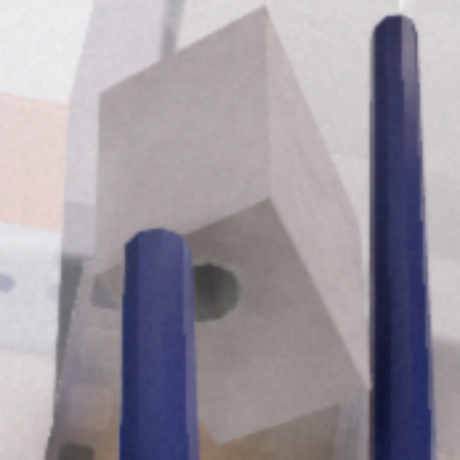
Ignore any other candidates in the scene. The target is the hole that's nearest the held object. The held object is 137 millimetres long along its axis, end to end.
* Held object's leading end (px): [156, 257]
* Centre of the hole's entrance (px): [203, 293]
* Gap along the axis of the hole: 10.7 mm
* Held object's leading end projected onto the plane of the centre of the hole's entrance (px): [157, 186]
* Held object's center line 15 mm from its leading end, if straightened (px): [155, 364]
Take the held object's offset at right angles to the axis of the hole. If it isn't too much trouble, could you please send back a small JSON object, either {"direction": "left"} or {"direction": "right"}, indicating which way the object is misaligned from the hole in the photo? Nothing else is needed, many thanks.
{"direction": "left"}
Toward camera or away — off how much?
16.0 mm toward the camera.
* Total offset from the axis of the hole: 16.9 mm
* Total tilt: 1 degree
